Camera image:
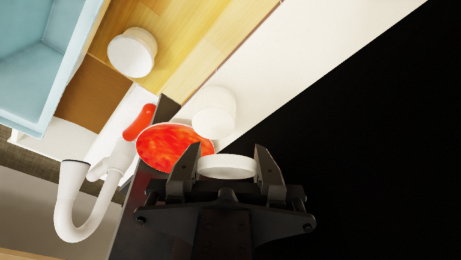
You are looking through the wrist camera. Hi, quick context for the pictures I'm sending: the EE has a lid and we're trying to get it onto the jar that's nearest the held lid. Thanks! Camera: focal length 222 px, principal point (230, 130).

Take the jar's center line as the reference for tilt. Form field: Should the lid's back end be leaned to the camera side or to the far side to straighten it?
The back end should be leaned 21.5° to the camera side.
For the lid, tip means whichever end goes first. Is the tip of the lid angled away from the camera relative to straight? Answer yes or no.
no
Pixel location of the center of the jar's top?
(213, 125)
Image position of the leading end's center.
(227, 162)
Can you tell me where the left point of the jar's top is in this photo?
(191, 123)
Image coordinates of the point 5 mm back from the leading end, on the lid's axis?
(227, 168)
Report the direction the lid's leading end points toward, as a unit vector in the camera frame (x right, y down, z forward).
[0.04, -0.92, 0.39]
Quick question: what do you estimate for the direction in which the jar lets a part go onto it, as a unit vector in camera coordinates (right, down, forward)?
[0.03, -0.71, 0.70]
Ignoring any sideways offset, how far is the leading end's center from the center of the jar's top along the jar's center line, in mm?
42.3 mm
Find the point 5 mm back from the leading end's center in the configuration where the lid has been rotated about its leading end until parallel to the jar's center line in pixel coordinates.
(227, 167)
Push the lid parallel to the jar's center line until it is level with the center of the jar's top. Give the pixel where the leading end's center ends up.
(229, 124)
